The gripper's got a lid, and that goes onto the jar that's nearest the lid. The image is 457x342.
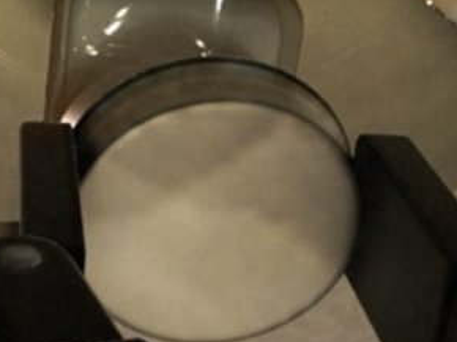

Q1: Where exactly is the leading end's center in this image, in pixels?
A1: [201, 186]
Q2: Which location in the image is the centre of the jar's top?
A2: [170, 170]
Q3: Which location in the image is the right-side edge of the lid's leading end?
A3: [351, 166]
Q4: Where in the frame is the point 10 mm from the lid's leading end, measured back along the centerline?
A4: [212, 225]
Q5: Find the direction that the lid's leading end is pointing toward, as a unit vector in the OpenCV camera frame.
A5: [0.01, -0.47, 0.88]
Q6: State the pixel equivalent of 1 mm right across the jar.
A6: 6.6
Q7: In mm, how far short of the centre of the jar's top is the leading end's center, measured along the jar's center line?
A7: 7 mm
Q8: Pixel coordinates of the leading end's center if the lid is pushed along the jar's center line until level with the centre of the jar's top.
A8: [198, 165]
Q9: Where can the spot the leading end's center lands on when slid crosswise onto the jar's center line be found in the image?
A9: [172, 191]
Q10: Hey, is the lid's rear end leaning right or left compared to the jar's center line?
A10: Right
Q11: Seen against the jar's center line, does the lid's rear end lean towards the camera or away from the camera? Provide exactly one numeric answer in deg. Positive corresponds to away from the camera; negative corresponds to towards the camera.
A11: 7.5
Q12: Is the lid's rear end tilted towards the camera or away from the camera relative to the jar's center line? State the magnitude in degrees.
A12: 7.5° away
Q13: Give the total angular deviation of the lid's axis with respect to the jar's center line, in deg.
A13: 9.1
